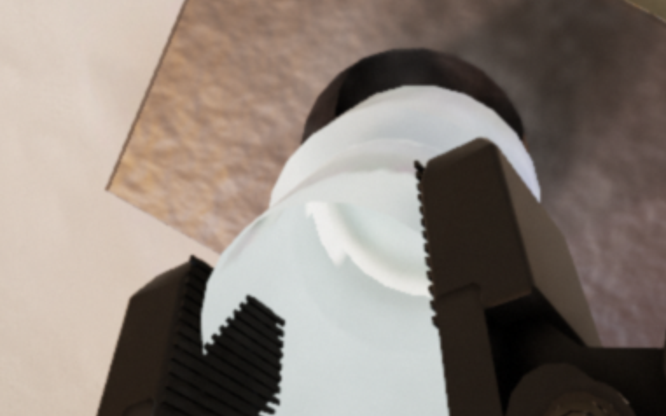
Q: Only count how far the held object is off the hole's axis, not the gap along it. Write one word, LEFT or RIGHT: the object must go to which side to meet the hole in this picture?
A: LEFT
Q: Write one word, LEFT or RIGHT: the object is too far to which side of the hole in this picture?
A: RIGHT
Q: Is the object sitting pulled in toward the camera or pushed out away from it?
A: Pushed out away from the camera, 3.0 mm.
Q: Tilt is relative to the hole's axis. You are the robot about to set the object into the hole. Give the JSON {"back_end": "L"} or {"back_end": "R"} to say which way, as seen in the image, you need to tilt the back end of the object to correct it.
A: {"back_end": "R"}
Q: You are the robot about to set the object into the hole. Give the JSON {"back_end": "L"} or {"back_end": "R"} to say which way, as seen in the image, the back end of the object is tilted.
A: {"back_end": "L"}
